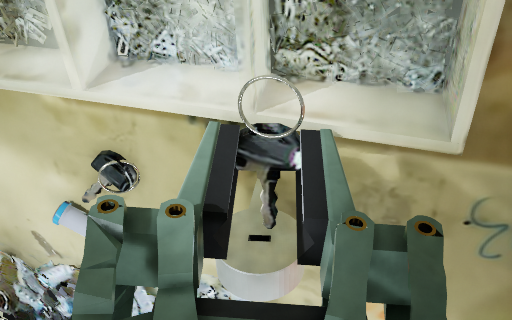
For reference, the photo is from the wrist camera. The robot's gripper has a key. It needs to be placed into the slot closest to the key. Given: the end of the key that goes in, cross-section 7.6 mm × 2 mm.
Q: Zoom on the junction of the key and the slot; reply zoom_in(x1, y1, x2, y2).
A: zoom_in(220, 160, 320, 260)
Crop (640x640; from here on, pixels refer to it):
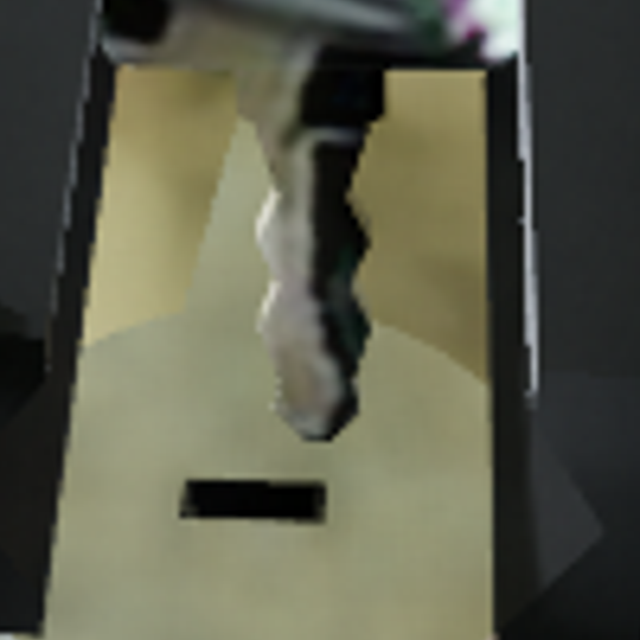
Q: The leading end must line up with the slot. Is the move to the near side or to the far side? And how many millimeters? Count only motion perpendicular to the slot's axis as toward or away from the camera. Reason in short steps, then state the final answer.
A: Leading end at (318, 431), slot at (253, 500)
Gap along the axis ≈ 9.3 mm
Pushed straight in, it lands at (319, 524)
Its miss has a component of 25.2 px to the near side
Scale that way ≈ 10.11 px/mm
Offset = 25.2 / 10.11 = 2.5 mm
Final answer: far side, 2.5 mm
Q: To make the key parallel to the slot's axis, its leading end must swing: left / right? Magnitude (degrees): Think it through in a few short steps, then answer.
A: Leading end at (318, 431)
30 mm back along its center line: (311, 106)
If it were straight, that would be at (315, 97)
The difference has a component of 3.8 px left
At about 15.57 px/mm, that's 3.8 / 15.57 = 0.2 mm
Its back end leans asin(0.2 / 30) = 0° that way
Final answer: 0°
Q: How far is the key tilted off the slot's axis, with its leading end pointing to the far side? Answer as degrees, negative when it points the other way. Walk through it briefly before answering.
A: Leading end at (318, 431)
30 mm back along its center line: (311, 106)
If it were straight, that would be at (315, 97)
The difference has a component of 9.1 px to the near side
At about 9.72 px/mm, that's 9.1 / 9.72 = 0.9 mm
Its back end leans asin(0.9 / 30) = 2° that way, so its leading end points to the far side
Final answer: 2
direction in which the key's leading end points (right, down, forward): [0.03, 0.78, 0.62]
